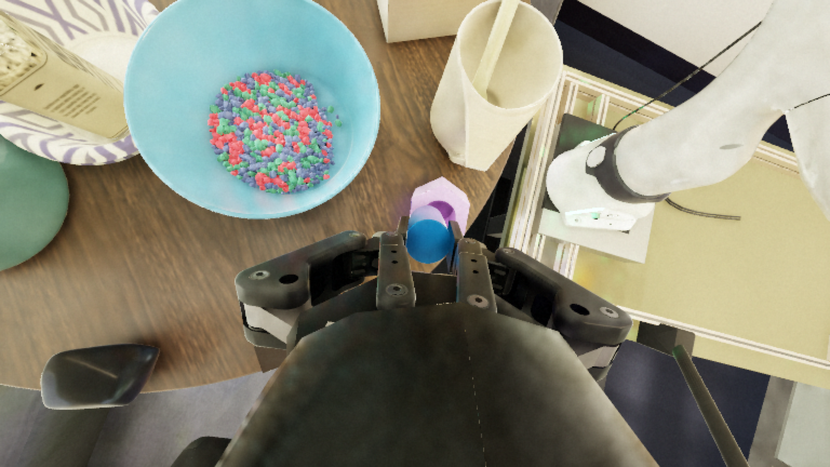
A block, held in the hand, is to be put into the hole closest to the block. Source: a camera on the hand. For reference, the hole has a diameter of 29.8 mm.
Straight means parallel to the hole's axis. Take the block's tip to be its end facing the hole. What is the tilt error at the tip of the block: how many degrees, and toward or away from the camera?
8° away from the camera
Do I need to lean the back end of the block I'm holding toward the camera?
No.
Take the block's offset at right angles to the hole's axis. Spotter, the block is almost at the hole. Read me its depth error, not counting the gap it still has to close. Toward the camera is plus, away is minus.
-4.3 mm
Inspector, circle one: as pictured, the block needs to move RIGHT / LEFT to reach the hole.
Right
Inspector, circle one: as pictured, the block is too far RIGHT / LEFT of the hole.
Left
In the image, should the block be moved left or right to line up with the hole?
Right
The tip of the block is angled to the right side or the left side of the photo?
It is angled to the left side.
